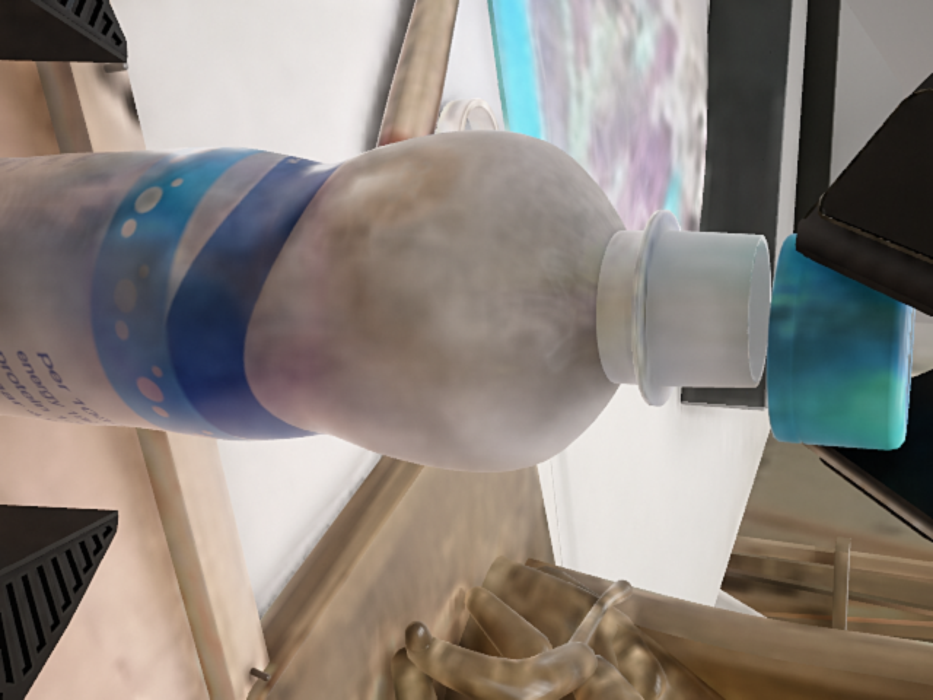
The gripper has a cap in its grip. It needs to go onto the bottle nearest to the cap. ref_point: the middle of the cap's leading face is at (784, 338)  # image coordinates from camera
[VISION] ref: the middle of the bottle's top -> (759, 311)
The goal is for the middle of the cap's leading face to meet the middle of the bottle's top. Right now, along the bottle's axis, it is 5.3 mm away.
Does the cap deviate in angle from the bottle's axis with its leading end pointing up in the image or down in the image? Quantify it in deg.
0.4 deg up

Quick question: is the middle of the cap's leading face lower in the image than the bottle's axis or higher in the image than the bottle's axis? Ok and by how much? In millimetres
4.0 mm lower

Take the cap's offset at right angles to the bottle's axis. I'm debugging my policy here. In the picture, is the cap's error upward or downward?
Downward
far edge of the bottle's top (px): (770, 312)
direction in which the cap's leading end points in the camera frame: [-0.88, -0.06, 0.46]
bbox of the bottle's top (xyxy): [746, 234, 771, 388]

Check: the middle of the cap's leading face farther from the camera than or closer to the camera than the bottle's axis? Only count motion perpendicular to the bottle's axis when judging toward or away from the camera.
closer

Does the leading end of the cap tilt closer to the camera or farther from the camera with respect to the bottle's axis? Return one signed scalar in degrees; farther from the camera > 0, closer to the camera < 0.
1.4

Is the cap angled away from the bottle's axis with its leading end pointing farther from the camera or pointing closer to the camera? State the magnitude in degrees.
1.4 deg farther
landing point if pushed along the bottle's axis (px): (747, 336)
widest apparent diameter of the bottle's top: 154 px
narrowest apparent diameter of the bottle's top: 23 px
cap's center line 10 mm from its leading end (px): (856, 341)
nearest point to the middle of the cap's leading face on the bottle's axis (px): (794, 312)
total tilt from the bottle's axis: 1.5 deg
